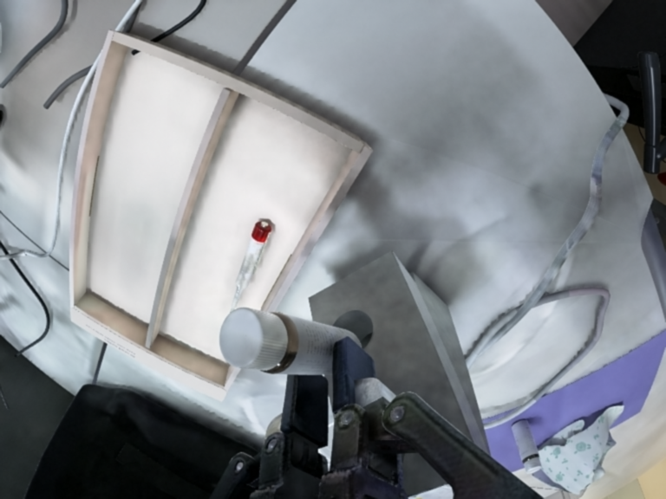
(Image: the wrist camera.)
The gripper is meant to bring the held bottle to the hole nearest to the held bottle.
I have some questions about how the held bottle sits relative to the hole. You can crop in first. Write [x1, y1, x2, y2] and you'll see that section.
[180, 200, 460, 480]
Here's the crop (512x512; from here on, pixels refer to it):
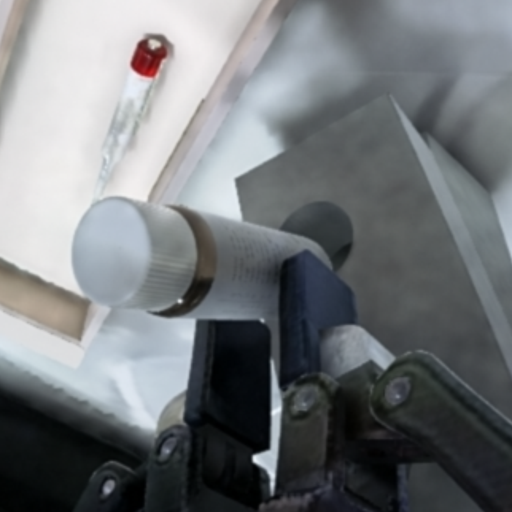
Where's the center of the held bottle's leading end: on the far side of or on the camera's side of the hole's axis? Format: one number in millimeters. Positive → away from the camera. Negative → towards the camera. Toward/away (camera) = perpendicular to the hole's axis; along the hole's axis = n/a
-15.2
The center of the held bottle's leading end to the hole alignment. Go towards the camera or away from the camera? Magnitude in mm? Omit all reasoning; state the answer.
15.2 mm away
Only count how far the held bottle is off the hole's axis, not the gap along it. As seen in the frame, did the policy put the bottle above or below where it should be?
Below
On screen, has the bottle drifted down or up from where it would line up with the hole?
Down
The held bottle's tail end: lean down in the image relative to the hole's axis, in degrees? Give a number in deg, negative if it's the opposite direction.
11
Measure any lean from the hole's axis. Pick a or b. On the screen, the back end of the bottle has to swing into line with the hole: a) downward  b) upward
b
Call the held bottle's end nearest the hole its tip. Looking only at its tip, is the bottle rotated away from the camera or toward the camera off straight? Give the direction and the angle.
Away from the camera, 11°
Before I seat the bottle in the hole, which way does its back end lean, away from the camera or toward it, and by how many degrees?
Toward the camera, by 11 degrees.
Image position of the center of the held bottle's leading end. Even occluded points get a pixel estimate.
[297, 277]
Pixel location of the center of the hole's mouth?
[312, 242]
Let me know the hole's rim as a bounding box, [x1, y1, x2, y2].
[273, 201, 353, 285]
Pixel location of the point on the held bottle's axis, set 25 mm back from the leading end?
[252, 272]
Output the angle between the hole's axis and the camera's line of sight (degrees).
36
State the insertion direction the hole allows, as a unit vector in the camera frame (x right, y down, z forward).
[0.51, 0.53, 0.67]
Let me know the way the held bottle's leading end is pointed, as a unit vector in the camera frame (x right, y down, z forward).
[0.48, 0.31, 0.82]
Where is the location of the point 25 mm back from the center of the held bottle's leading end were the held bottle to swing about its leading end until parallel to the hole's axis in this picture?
[249, 248]
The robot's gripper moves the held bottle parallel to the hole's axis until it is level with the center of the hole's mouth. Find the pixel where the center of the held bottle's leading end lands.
[324, 294]
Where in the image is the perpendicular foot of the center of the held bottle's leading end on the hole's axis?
[285, 223]
